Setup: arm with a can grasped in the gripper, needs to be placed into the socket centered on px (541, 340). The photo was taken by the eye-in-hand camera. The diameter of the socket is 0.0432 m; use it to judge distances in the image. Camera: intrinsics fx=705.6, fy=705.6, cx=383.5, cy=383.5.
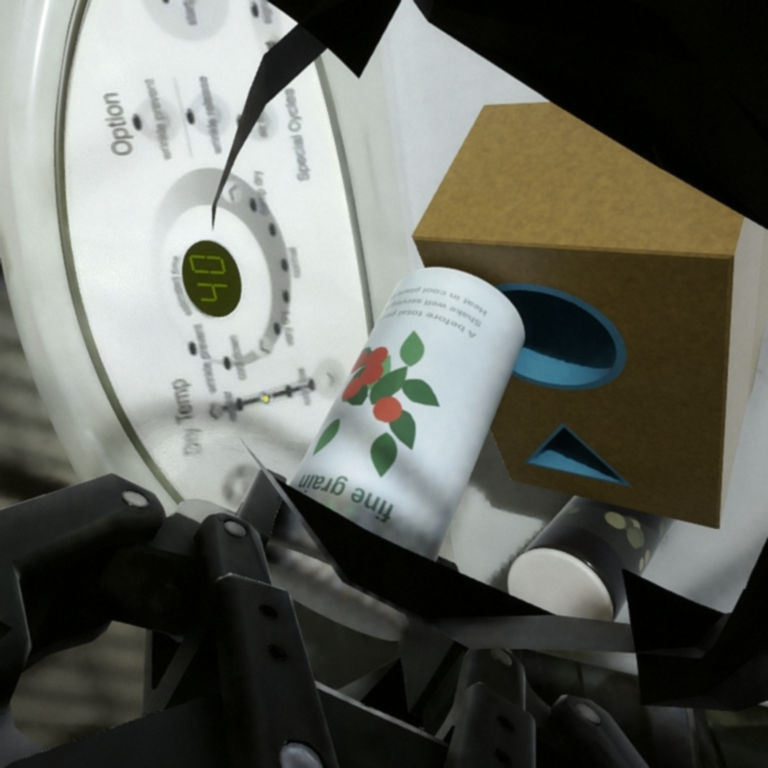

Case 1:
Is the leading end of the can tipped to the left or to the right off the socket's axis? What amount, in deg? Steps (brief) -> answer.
Leading end at (460, 313)
50 mm back along its center line: (391, 454)
If it were straight, that would be at (392, 455)
The difference has a component of 1.6 px to the left
At about 3.77 px/mm, that's 1.6 / 3.77 = 0.4 mm
Its tail end leans asin(0.4 / 50) = 0° that way
Answer: 0 deg

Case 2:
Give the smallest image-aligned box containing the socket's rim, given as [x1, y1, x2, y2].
[472, 290, 616, 384]

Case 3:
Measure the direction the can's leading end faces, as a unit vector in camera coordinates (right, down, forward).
[0.41, -0.79, 0.45]

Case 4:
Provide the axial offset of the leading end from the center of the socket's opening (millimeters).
1.9

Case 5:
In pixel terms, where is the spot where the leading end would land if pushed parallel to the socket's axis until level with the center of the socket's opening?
(462, 308)
